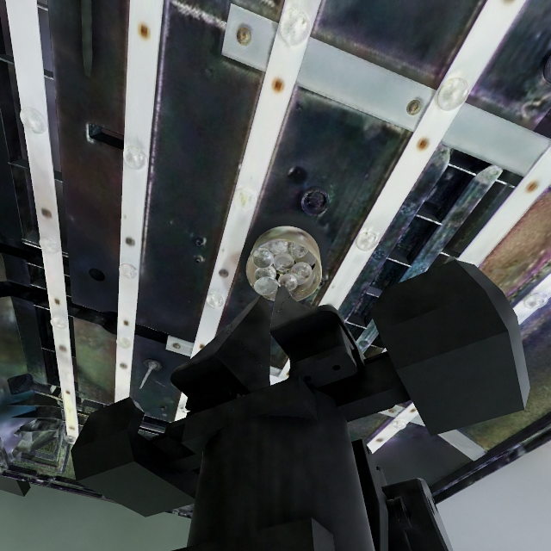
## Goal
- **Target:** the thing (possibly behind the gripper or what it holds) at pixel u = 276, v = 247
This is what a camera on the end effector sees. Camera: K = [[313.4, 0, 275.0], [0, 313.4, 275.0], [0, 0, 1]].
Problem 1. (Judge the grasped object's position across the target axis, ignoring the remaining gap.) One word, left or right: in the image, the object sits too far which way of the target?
left
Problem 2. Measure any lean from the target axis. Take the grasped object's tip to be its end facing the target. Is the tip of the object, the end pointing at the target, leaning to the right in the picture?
No
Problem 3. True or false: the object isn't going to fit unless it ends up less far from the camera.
True
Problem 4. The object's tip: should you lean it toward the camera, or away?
away
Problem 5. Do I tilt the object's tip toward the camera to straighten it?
No.
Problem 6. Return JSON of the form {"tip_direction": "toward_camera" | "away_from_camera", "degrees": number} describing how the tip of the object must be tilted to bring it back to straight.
{"tip_direction": "away_from_camera", "degrees": 9}
